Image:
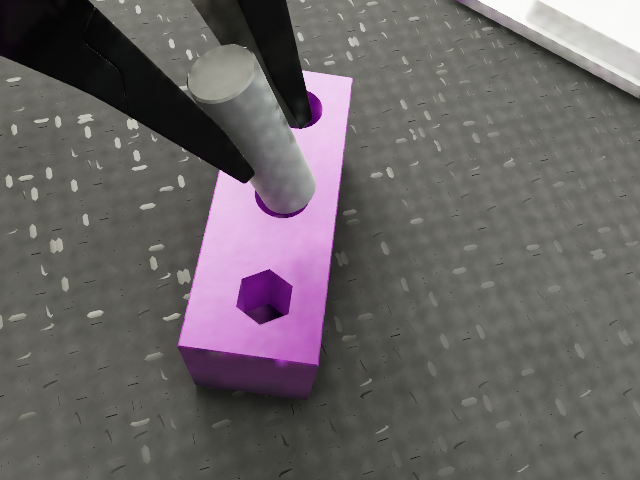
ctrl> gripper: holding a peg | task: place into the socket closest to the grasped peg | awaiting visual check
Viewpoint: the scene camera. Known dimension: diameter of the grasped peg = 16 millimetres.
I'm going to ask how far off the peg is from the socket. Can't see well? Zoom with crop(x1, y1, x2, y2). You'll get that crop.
crop(160, 20, 430, 290)
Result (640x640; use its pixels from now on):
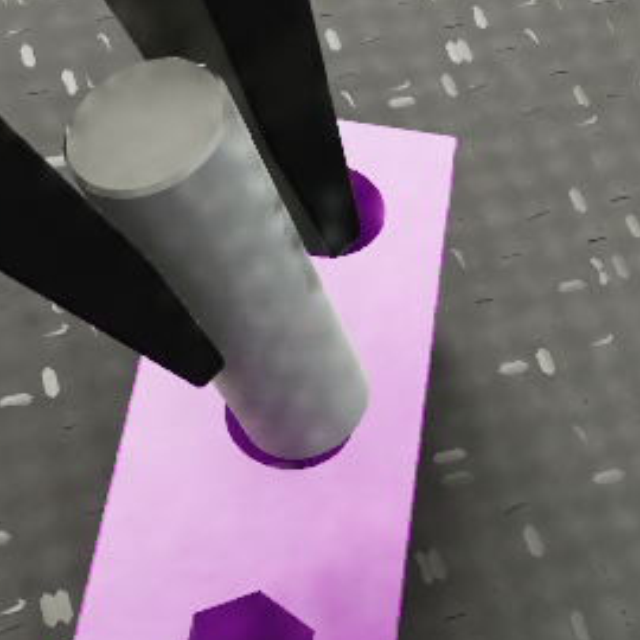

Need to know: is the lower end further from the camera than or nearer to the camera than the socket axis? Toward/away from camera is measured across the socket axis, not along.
nearer

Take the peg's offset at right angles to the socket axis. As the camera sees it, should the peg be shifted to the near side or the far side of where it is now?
the far side
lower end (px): (306, 402)
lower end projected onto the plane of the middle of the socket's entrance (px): (301, 472)
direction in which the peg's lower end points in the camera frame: [0.25, 0.43, 0.87]
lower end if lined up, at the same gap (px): (294, 338)

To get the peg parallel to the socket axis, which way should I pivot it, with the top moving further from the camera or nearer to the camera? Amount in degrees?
1 deg further
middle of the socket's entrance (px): (290, 412)
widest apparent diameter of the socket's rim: 131 px
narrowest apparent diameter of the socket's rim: 112 px
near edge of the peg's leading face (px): (303, 460)
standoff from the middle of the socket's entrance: 17.6 mm

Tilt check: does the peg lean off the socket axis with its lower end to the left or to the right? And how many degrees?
19 deg right
